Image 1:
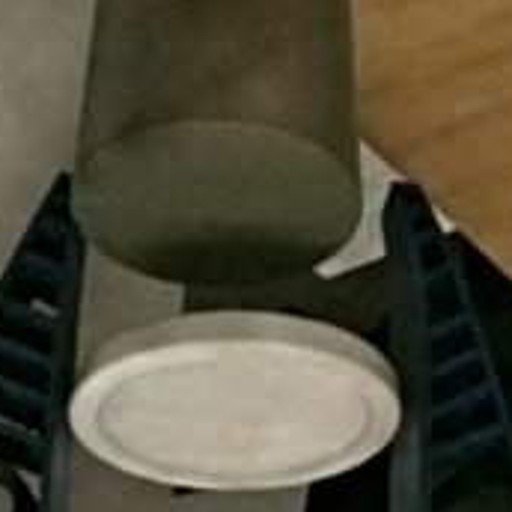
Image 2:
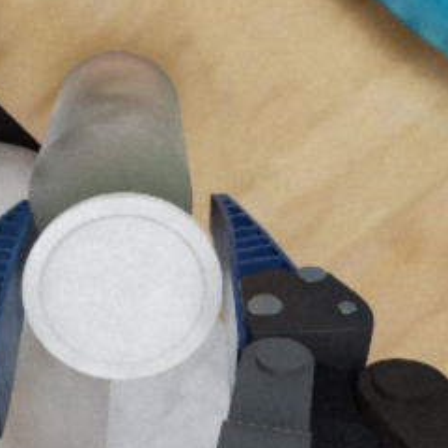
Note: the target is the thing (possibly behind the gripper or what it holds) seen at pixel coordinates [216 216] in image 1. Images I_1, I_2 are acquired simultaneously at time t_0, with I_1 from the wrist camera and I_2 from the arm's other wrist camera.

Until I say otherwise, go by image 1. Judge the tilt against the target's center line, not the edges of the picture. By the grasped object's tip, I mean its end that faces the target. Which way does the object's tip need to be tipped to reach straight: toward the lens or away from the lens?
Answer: Toward the lens, by 4°.
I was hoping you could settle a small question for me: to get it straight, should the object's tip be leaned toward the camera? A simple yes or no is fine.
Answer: Yes
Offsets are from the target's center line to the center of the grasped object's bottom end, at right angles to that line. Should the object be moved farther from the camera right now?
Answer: No
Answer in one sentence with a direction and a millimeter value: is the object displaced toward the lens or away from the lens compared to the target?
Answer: It is displaced 10 mm away from the lens.
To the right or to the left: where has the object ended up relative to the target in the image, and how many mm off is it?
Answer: To the right, 3 mm
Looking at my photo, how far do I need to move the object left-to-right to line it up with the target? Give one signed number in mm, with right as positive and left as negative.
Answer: -3 mm
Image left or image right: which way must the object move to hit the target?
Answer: Image left
